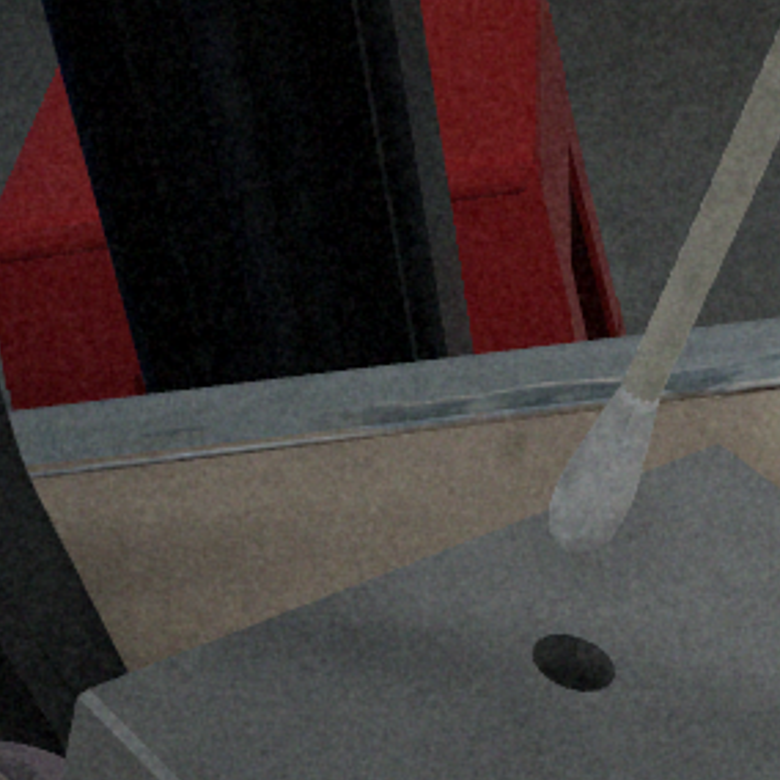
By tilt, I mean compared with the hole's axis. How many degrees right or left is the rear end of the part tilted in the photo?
3° right.

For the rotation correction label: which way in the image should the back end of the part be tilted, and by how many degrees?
Left, 3°

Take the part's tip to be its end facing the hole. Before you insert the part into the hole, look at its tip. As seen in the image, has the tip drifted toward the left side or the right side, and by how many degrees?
The left side, 3 degrees

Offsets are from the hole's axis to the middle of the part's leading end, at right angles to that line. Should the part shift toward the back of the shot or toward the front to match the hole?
Toward the back

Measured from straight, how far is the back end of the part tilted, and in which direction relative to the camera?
5°, toward the camera

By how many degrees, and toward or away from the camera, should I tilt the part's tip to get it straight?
5 degrees, toward the camera.

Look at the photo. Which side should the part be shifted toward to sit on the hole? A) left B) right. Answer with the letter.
B

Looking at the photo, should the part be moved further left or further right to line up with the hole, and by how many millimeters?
Further right, 3 mm

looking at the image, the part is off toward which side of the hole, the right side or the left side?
the left side
